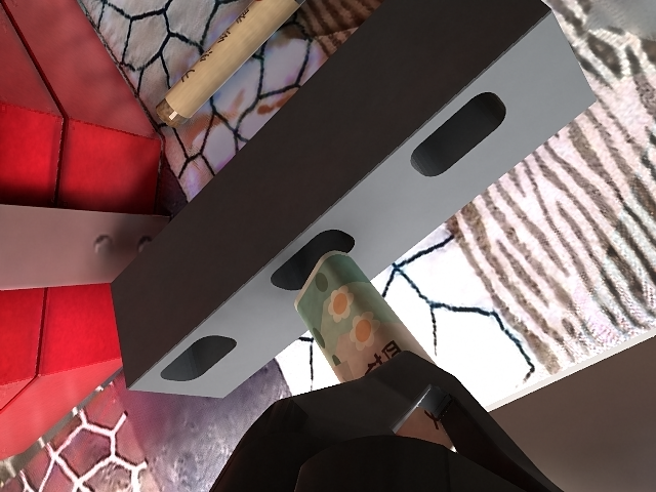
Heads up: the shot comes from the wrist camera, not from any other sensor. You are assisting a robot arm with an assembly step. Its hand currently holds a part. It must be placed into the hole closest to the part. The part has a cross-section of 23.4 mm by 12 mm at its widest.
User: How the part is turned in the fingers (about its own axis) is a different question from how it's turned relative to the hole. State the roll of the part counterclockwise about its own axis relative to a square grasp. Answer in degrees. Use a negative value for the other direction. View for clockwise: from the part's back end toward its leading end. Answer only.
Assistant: 0.5

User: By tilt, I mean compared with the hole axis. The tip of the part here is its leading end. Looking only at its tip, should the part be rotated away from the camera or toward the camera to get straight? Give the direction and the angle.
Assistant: Toward the camera, 11.7°

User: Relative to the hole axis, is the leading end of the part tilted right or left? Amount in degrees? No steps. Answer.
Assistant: Left, 7.7°

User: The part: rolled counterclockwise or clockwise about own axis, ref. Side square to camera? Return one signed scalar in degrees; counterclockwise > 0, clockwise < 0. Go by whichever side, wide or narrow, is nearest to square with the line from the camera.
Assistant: 33.3

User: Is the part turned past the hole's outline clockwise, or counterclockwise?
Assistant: counterclockwise

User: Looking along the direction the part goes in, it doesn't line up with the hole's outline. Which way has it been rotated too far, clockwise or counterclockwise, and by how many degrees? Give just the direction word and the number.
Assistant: counterclockwise 11.6
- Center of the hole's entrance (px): [312, 261]
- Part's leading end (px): [321, 281]
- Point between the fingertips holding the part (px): [398, 407]
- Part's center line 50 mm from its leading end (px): [409, 407]
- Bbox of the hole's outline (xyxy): [271, 229, 354, 290]
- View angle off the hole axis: 56.3°
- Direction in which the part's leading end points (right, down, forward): [-0.43, -0.56, 0.71]
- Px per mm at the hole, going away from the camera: 1.8
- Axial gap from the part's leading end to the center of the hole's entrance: 7.8 mm
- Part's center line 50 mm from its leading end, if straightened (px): [390, 435]
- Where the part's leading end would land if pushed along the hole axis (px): [313, 261]
